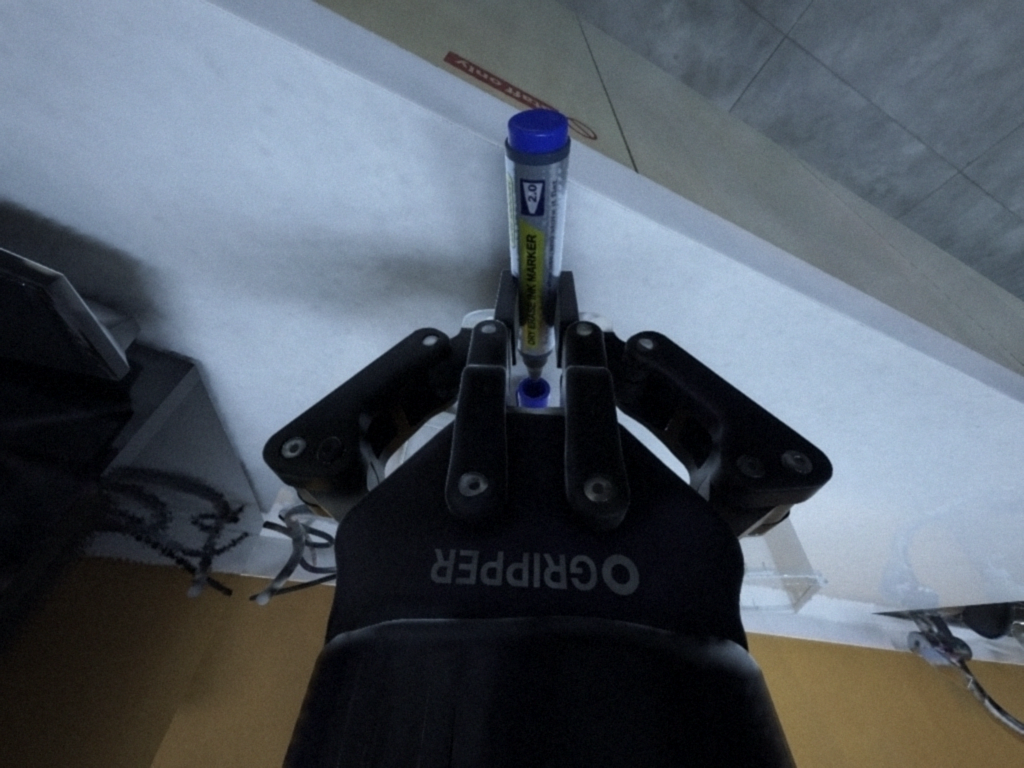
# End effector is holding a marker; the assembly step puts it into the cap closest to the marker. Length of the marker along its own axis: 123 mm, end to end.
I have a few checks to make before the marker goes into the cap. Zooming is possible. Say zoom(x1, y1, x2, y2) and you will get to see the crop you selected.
zoom(480, 330, 580, 430)
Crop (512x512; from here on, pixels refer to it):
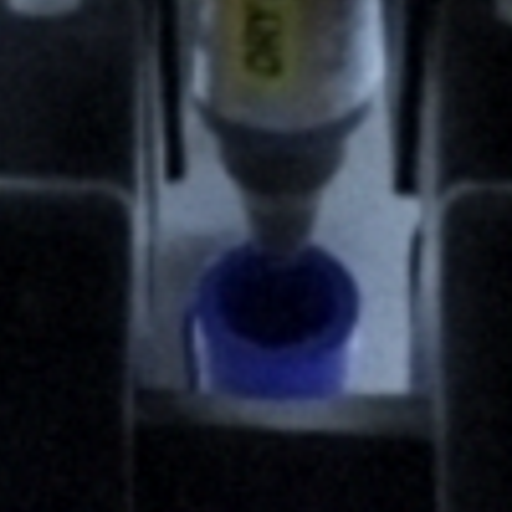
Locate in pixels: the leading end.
[280, 266]
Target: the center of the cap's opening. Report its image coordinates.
[277, 299]
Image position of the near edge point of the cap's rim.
[276, 349]
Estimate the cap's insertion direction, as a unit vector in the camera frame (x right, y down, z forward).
[0.04, 0.62, 0.78]
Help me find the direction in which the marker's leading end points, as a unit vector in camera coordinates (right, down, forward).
[0.04, 0.57, 0.82]
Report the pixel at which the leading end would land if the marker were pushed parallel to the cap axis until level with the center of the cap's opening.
[279, 312]
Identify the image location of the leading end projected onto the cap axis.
[277, 253]
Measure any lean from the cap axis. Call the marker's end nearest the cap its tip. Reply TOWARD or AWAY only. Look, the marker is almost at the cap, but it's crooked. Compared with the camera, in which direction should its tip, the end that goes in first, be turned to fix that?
TOWARD
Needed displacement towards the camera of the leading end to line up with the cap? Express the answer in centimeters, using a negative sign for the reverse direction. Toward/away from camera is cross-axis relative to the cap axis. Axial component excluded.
-0.17
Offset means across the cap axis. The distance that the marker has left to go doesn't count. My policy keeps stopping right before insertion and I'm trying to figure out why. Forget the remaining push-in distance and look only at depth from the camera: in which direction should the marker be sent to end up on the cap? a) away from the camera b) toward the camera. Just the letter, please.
a
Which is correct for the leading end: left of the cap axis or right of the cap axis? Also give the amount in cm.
Right, 0.03 cm
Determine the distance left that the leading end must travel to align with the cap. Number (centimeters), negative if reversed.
0.03
